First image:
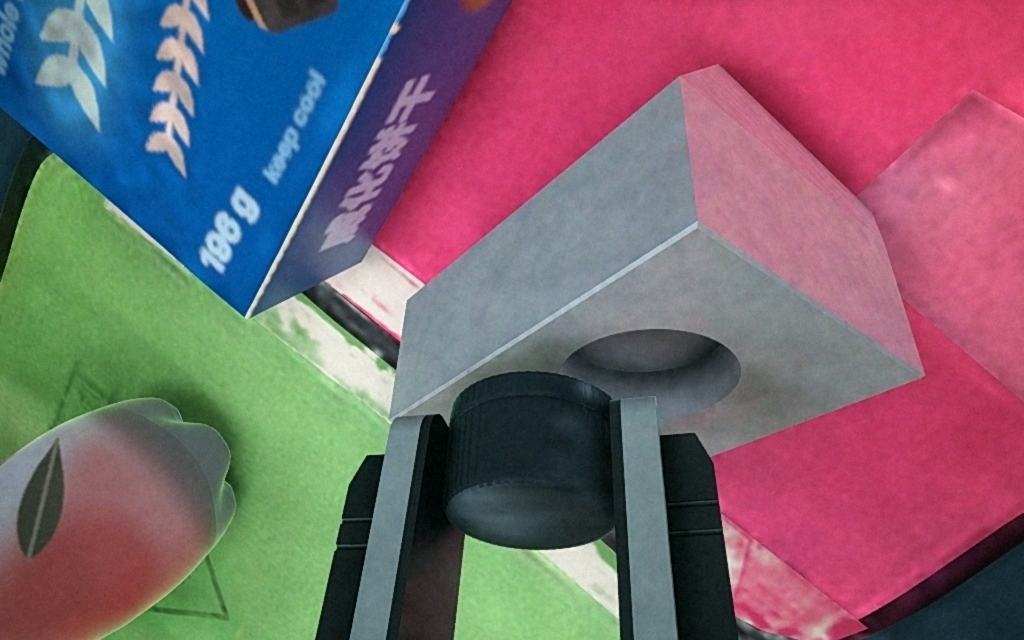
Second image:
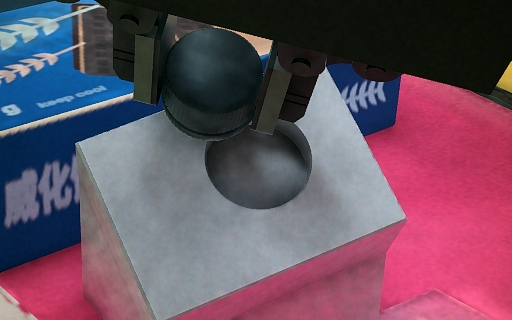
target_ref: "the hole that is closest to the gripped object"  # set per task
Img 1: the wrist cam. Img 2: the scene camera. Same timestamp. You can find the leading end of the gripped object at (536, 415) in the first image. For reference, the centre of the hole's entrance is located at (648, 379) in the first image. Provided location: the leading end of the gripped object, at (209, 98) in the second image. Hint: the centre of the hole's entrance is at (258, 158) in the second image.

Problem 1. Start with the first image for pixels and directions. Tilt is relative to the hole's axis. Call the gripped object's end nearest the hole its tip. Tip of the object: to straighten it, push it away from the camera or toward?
Toward
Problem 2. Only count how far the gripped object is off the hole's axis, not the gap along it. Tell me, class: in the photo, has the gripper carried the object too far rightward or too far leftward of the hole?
It has carried it too far leftward.
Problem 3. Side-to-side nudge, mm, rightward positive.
19.3 mm
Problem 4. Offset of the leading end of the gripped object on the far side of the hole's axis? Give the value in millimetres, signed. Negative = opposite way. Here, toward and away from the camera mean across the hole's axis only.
-7.4
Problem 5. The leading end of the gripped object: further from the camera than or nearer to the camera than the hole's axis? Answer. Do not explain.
Nearer
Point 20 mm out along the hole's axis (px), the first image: (655, 484)
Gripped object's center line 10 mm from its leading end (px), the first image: (534, 470)
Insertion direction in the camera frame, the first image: [0.04, -0.82, 0.57]
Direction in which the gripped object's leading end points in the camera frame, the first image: [0.05, -0.79, 0.61]
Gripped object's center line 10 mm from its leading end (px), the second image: (212, 81)
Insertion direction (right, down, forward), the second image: [-0.10, 0.39, 0.92]
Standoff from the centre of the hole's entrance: 10.9 mm
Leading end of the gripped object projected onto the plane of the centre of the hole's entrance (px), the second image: (207, 114)
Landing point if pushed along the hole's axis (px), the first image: (538, 359)
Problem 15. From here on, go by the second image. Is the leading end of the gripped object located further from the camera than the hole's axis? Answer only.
Yes
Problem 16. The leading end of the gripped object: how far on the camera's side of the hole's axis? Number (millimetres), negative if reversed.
-10.7
